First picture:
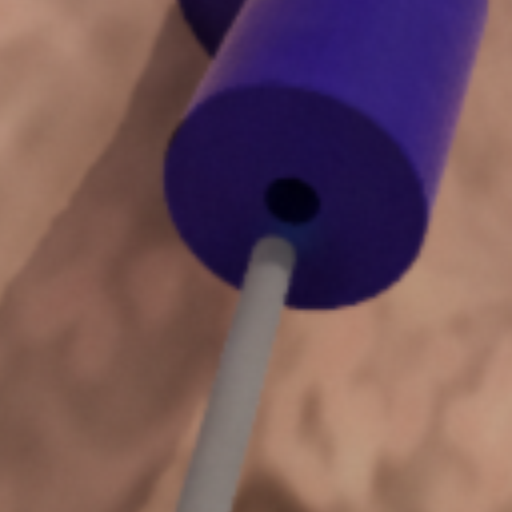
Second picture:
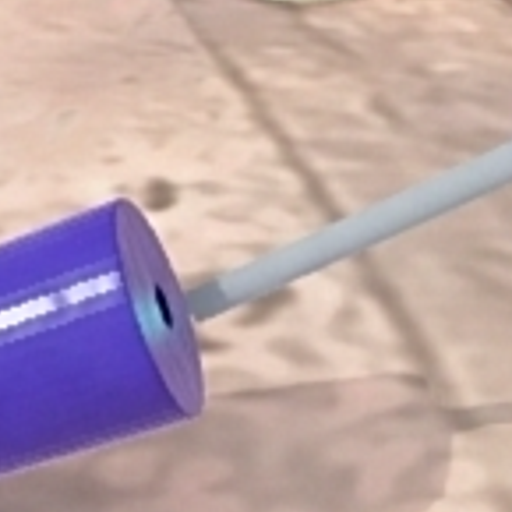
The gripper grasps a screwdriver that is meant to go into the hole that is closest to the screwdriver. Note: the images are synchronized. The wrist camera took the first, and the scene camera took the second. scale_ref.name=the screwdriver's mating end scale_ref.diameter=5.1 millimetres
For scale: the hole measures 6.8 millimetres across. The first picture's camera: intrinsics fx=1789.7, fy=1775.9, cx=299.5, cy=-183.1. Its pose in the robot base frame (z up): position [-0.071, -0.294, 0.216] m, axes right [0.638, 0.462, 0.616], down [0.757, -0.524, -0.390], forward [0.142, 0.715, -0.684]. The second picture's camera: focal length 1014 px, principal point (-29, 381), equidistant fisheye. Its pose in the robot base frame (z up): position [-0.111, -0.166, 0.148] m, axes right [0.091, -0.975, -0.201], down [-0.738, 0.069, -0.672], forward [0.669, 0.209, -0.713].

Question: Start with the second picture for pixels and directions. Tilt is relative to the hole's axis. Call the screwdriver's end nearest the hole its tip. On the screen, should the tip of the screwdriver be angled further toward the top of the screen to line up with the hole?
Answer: Yes

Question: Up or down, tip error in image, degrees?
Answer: Down 5°

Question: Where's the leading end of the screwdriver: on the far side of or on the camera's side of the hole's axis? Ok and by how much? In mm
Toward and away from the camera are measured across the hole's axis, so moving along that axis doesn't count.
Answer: Far side, 6.2 mm

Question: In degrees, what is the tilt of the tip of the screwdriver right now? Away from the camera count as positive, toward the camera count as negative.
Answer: +5°

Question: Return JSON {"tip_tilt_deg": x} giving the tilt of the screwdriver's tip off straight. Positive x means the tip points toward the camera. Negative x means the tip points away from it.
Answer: {"tip_tilt_deg": -5}
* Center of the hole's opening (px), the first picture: (292, 201)
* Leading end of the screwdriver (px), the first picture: (274, 254)
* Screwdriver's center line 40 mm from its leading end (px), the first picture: (214, 469)
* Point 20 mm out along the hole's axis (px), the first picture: (249, 304)
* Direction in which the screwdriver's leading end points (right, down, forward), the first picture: [0.14, -0.31, 0.94]
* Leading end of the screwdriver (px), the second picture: (192, 307)
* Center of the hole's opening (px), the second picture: (163, 306)
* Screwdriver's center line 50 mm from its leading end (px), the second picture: (504, 165)
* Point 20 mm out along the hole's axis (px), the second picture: (295, 261)
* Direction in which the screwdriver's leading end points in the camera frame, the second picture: [-0.79, 0.37, 0.49]
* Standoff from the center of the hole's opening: 2.8 mm
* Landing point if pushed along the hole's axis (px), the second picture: (175, 313)
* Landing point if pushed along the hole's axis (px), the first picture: (279, 240)
